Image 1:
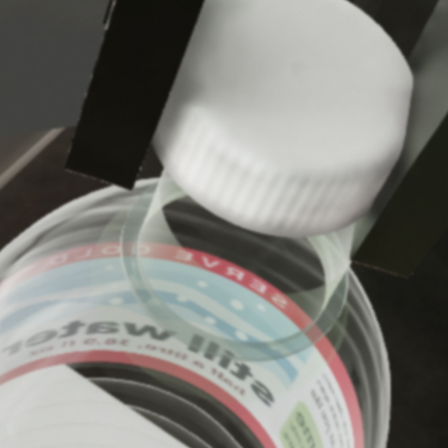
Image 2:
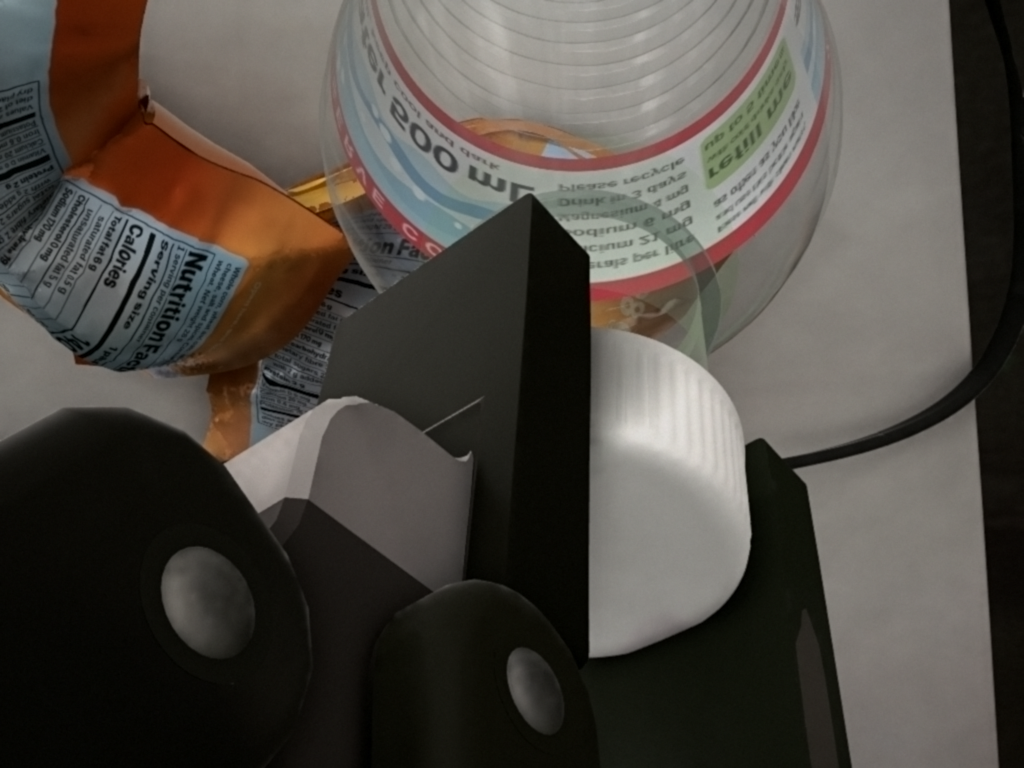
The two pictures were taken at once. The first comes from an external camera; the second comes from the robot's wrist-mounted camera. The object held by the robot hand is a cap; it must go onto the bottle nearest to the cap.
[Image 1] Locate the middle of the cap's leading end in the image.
[272, 132]
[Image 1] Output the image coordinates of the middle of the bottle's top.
[240, 256]
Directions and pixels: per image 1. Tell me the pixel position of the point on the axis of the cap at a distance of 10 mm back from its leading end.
[298, 76]
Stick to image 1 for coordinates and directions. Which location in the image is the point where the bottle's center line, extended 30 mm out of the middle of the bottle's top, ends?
[312, 103]
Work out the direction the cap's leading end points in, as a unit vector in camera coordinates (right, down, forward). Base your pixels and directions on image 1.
[-0.44, 0.47, 0.77]
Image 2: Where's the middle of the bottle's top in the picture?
[577, 320]
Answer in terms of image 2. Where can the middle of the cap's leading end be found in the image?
[576, 454]
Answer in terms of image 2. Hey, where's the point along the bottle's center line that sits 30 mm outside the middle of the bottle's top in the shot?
[579, 550]
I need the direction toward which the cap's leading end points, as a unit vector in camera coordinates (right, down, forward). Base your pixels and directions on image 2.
[0.05, -0.66, 0.75]
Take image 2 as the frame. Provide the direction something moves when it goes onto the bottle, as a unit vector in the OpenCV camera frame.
[0.04, -0.65, 0.76]
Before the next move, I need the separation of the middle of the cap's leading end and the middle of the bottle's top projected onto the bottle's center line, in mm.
21.9
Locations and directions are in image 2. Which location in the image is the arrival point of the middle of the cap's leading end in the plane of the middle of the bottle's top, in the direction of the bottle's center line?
[575, 297]
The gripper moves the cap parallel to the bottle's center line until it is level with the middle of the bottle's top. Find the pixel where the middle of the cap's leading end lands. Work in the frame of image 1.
[223, 241]
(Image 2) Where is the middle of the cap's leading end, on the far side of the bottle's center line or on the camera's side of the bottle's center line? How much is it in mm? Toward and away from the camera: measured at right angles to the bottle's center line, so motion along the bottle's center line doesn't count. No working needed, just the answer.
2.7 mm to the camera's side
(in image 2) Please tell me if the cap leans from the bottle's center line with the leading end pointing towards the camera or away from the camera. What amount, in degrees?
1 degree towards
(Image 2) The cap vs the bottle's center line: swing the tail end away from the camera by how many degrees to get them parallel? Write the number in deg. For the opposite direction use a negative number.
-1
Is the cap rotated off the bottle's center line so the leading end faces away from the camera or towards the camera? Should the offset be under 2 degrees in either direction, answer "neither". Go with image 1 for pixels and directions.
neither
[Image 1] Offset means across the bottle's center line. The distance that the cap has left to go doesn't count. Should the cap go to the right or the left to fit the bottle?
It should go to the right.
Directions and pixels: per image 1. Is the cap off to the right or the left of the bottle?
It's off to the left.
